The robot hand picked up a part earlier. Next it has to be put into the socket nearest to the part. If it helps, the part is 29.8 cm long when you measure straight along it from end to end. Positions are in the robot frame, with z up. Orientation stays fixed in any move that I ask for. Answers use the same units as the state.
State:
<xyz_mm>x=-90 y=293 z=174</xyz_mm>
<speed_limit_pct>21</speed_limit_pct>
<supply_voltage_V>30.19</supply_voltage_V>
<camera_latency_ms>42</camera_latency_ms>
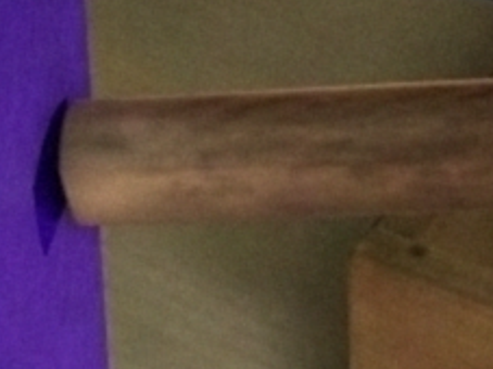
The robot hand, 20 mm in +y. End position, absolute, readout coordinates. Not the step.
x=-90 y=313 z=174
